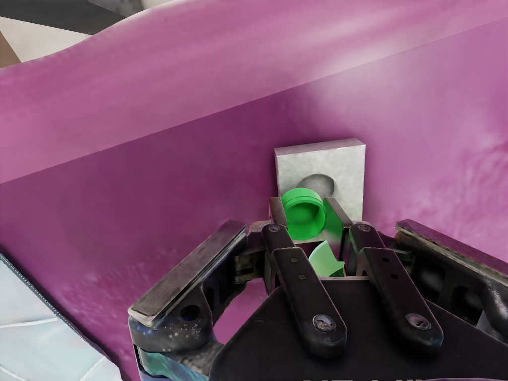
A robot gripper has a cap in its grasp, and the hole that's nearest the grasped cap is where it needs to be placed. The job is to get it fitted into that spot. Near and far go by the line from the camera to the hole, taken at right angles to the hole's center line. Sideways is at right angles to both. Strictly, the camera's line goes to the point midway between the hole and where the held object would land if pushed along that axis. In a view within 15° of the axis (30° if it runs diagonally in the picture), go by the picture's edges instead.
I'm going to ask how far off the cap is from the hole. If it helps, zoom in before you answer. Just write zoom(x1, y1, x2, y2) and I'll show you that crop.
zoom(240, 140, 370, 270)
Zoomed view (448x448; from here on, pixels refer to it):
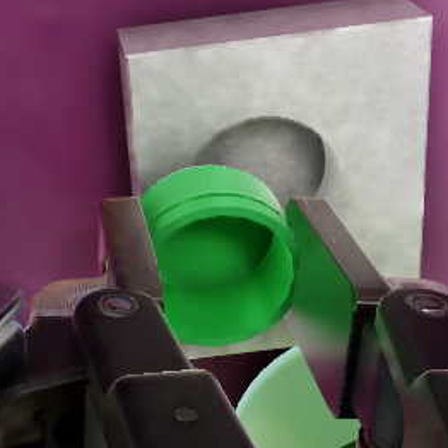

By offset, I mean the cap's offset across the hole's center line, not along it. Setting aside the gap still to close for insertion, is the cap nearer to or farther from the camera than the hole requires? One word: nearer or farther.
farther

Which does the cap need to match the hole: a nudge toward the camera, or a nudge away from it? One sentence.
It needs a nudge toward the camera.

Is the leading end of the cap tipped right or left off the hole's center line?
Right

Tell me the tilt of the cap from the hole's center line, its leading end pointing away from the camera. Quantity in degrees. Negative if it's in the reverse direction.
-4

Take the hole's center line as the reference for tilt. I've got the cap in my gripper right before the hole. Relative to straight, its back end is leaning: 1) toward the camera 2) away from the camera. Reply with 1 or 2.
2
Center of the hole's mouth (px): (260, 191)
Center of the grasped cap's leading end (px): (202, 228)
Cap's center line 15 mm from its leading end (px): (216, 275)
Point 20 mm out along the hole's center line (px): (288, 242)
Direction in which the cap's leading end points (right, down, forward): [-0.01, -0.49, 0.87]
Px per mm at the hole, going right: 5.4
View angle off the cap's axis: 34 deg
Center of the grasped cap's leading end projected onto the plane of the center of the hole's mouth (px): (200, 222)
